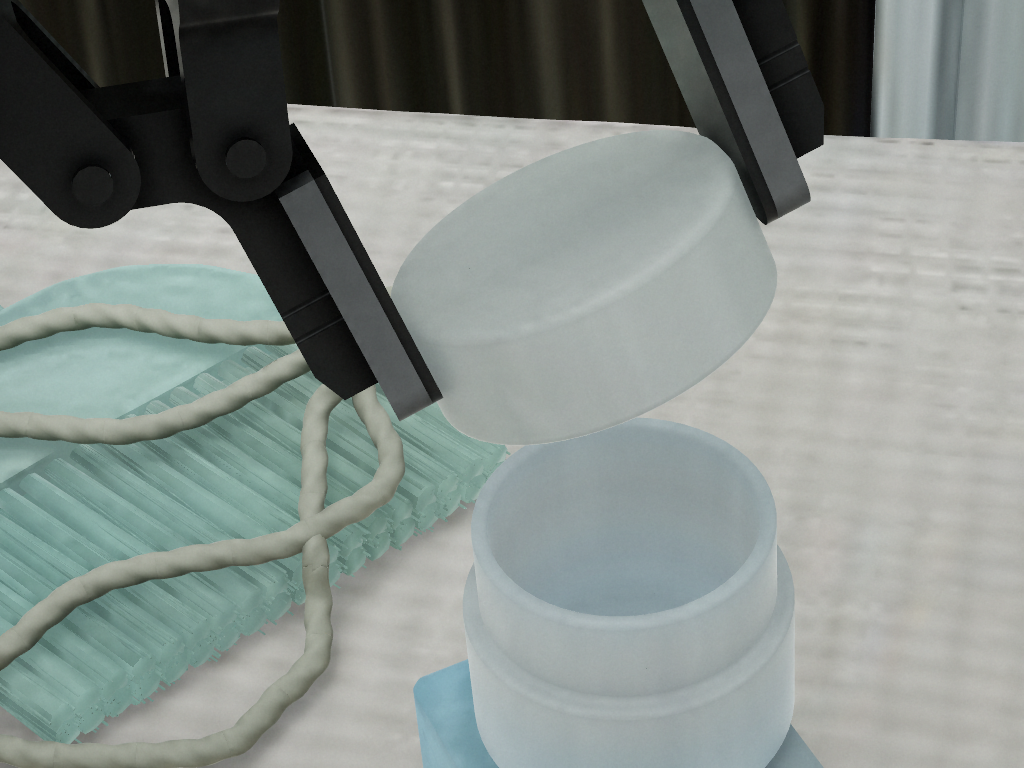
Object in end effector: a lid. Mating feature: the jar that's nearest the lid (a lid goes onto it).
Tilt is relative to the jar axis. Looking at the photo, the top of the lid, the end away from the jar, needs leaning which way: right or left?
right
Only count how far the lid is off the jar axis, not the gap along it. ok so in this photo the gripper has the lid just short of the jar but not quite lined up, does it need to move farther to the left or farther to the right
farther to the right
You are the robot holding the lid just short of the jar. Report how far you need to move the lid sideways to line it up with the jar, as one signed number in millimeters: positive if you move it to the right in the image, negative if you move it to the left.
+0.7 mm
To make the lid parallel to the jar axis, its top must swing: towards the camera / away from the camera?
Towards
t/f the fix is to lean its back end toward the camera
true
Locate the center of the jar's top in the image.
(623, 515)
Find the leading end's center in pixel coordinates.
(607, 336)
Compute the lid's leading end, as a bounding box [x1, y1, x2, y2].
[442, 233, 779, 448]
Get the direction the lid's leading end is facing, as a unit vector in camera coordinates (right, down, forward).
[0.39, 0.80, 0.46]
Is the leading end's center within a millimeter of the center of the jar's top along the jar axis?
No
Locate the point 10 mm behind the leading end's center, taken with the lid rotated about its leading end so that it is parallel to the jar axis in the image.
(604, 279)
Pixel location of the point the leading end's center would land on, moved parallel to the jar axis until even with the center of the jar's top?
(618, 515)
